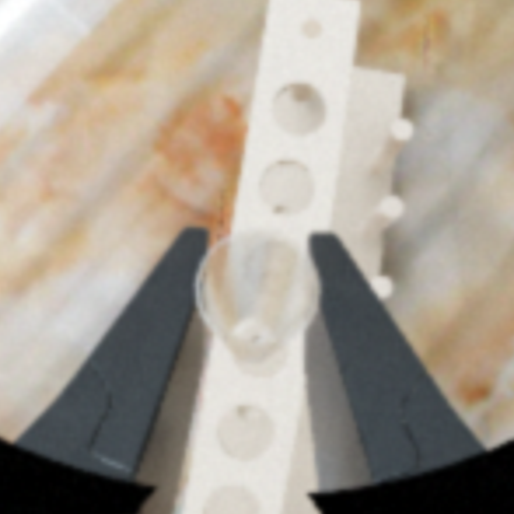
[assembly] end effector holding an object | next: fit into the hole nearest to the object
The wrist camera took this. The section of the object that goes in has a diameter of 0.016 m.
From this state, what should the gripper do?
Swing the object's rear end 3° toward the bottom of the picture, pivoting on its leading end. Move the object 3 mm to the right and 4 mm toward the bottom of the picture. Then guide it straight in.
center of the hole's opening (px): (261, 351)
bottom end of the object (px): (251, 340)
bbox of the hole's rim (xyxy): [232, 323, 289, 379]
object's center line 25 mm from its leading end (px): (251, 337)
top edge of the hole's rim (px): (261, 322)
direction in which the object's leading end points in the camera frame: [0.05, 0.22, 0.97]
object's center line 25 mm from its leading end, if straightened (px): (250, 342)
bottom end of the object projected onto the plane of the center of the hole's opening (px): (251, 340)
